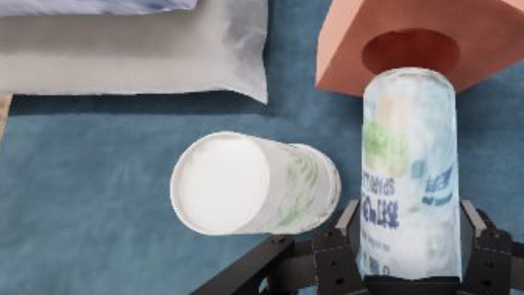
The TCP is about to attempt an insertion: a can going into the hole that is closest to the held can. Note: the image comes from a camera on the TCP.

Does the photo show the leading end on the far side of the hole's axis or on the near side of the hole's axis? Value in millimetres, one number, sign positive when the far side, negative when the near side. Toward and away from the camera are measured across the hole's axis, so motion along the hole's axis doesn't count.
8.7
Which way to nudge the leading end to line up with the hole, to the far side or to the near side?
Near side
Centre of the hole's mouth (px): (410, 59)
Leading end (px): (409, 86)
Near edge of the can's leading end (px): (408, 66)
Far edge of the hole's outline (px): (410, 81)
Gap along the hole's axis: 12.6 mm
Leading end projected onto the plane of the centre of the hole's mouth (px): (408, 67)
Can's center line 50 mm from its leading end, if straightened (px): (409, 166)
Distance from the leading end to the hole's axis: 8.7 mm
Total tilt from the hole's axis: 0°
